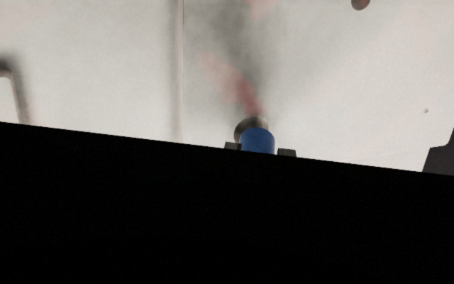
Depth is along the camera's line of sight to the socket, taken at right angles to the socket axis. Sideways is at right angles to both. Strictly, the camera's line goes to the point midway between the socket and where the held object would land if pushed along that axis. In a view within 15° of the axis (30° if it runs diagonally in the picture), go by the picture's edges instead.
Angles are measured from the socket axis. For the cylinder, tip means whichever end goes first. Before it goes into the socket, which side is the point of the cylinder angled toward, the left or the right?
It's angled toward the right.

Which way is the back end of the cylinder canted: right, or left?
It's canted left.
